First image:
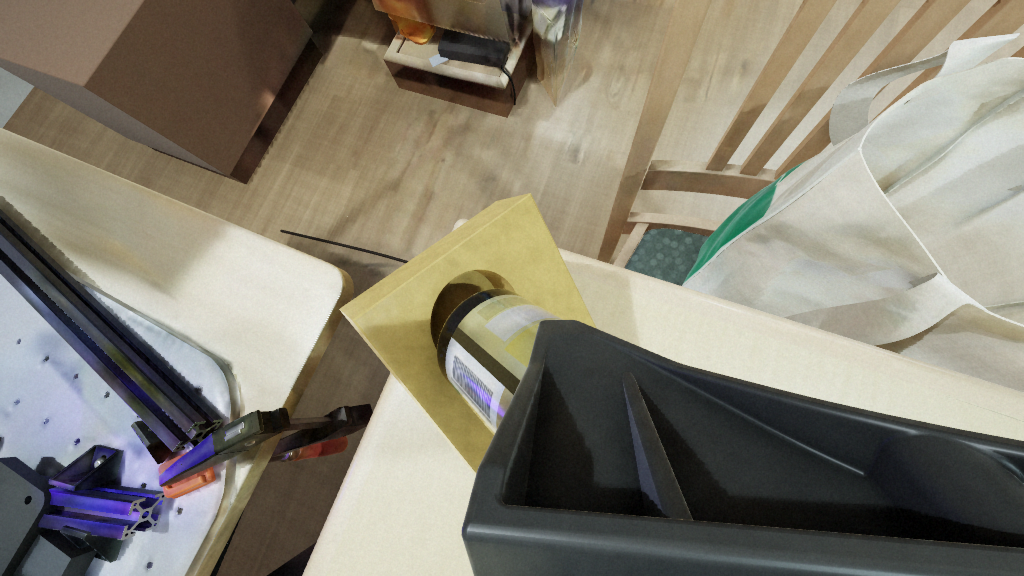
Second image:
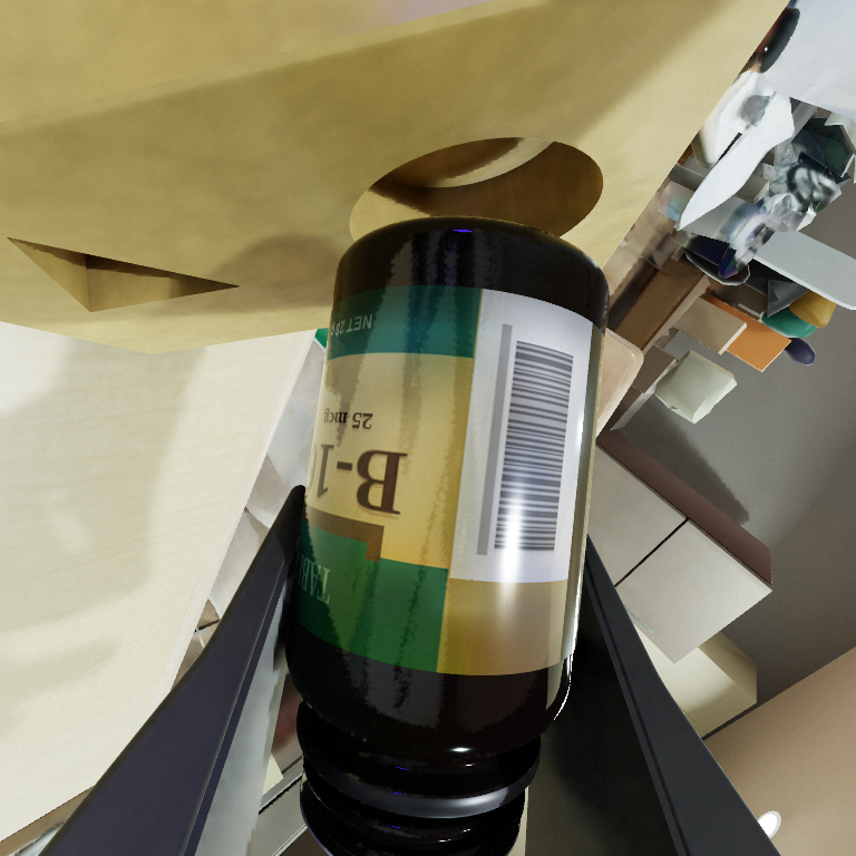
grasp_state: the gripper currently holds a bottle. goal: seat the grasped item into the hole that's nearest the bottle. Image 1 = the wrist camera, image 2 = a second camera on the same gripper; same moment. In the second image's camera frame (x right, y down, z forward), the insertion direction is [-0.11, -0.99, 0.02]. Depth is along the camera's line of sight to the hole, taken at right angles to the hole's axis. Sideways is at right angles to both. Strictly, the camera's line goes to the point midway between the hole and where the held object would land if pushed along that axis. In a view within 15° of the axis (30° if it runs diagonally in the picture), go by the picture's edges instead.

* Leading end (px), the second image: [471, 280]
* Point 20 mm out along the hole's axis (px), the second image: [484, 321]
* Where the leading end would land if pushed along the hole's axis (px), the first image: [470, 331]
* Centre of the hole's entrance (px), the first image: [479, 320]
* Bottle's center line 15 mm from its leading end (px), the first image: [503, 352]
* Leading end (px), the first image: [484, 337]
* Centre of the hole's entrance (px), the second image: [472, 221]
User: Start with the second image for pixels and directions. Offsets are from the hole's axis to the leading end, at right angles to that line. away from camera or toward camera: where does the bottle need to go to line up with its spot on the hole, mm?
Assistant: away from camera, 6.7 mm
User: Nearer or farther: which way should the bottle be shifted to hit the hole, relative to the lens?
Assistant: Farther
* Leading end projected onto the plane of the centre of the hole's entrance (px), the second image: [462, 205]
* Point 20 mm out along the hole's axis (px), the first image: [501, 327]
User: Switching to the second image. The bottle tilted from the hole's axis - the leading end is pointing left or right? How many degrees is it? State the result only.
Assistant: 13° right
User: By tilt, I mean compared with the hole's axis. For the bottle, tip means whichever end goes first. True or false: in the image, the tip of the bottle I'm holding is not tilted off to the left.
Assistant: True
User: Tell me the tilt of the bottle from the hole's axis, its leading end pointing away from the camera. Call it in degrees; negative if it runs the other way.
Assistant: 5
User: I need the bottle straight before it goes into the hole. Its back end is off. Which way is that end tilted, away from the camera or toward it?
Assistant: Toward the camera.
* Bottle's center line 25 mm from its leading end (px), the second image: [454, 416]
